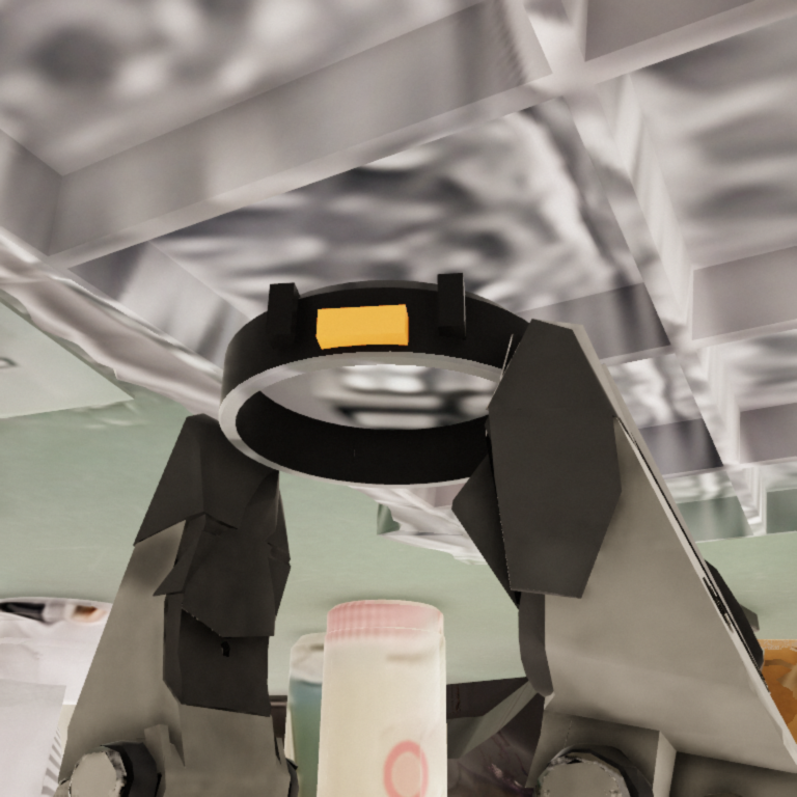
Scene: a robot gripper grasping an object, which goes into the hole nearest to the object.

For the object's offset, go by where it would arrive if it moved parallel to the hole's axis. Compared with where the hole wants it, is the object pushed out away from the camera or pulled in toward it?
Pushed out
